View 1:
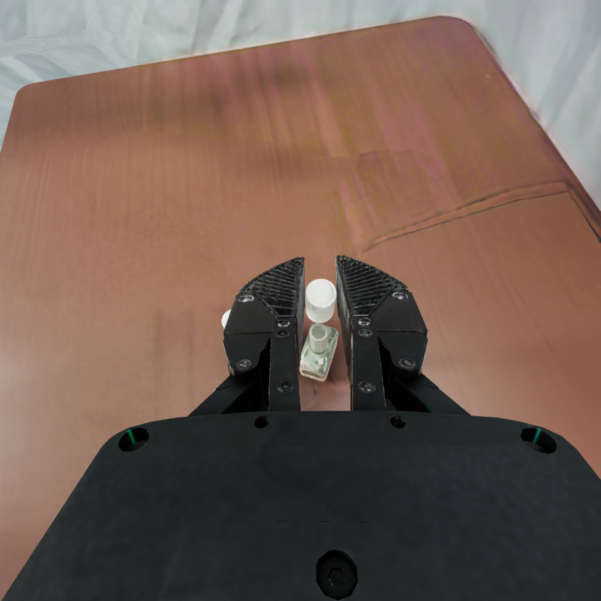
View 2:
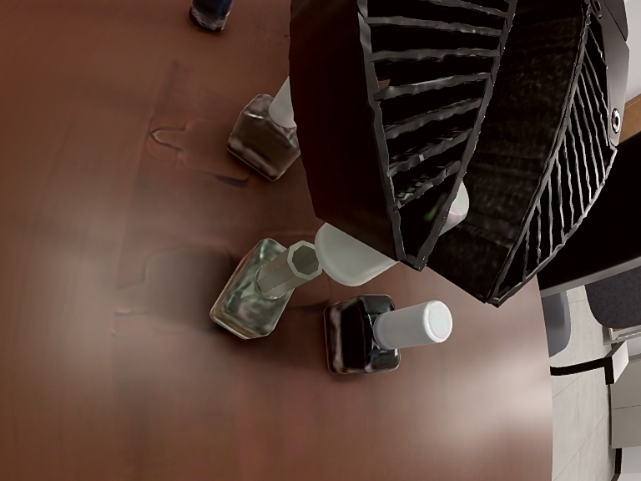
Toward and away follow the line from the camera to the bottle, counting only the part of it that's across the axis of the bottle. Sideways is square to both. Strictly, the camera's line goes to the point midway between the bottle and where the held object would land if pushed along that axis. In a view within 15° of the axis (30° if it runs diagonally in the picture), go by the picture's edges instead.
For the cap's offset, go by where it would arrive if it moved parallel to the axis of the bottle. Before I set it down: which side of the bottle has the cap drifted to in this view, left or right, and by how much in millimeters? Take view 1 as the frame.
Right, 0.6 millimeters

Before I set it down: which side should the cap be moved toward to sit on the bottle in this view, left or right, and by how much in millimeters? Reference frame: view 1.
Left, 0.6 millimeters

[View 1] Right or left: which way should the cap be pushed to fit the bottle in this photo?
It should be pushed to the left.

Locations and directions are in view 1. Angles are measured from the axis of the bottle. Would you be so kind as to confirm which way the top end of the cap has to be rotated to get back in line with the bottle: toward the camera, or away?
Away

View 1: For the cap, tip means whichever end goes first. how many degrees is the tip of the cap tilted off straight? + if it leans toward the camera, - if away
-7°

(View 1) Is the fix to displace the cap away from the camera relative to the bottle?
No

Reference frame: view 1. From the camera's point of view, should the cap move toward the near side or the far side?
Toward the near side.

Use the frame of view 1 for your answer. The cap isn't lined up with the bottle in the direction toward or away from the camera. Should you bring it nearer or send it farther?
Nearer
